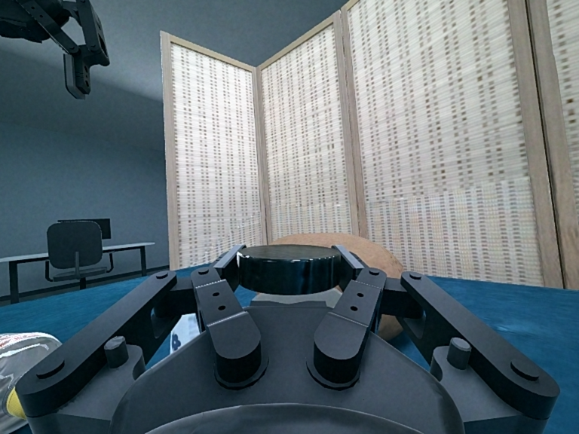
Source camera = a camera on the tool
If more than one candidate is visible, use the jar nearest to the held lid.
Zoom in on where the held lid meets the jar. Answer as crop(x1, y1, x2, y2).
crop(180, 190, 380, 390)
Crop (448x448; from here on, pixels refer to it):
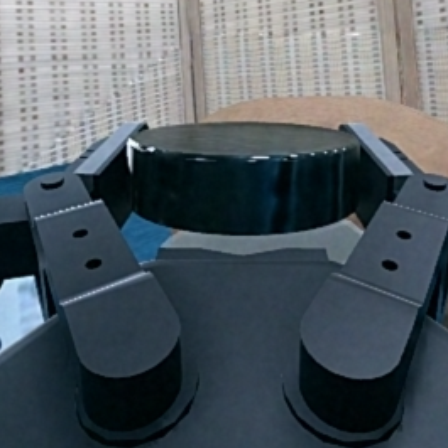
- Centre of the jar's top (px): (260, 238)
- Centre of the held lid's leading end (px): (243, 195)
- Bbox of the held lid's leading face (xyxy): [127, 169, 358, 236]
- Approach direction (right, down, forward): [0.09, 1.00, -0.03]
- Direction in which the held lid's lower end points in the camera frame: [-0.01, 1.00, -0.01]
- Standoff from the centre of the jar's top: 11.8 mm
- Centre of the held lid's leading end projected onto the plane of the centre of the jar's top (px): (246, 236)
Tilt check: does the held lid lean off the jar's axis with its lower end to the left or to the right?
Left
